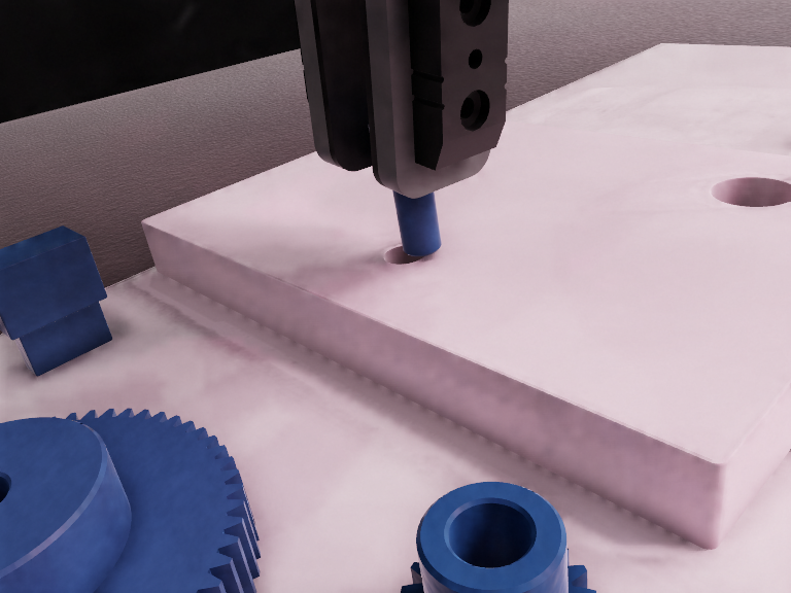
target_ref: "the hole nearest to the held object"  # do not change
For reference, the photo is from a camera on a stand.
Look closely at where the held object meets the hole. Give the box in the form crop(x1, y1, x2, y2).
crop(330, 150, 480, 300)
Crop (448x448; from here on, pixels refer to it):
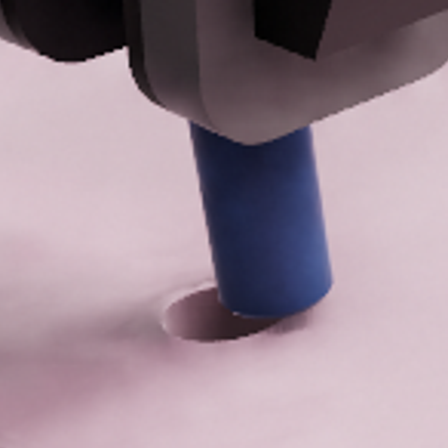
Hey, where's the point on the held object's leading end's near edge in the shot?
[281, 320]
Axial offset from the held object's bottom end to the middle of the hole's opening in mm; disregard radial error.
1.2 mm
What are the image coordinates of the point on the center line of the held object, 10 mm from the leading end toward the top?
[254, 155]
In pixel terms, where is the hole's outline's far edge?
[221, 284]
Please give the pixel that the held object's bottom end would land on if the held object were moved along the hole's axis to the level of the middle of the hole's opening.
[279, 310]
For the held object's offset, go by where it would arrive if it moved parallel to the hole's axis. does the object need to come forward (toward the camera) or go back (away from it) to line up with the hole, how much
back, 1.2 mm
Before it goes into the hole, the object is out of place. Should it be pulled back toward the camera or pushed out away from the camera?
Pushed out
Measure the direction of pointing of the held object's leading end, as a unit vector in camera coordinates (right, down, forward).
[0.16, 0.85, 0.50]
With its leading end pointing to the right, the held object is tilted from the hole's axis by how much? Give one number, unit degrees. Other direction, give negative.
1.7
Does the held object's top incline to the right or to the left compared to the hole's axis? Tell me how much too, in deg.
1.7° left
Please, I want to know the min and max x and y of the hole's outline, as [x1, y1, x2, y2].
[163, 283, 286, 339]
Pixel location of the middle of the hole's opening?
[224, 310]
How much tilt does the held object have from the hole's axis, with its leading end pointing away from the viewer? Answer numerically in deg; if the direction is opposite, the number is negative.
1.7
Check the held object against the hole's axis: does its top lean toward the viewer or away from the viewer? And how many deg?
1.7° toward
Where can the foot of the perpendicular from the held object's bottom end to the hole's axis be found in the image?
[222, 294]
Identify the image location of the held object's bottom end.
[276, 294]
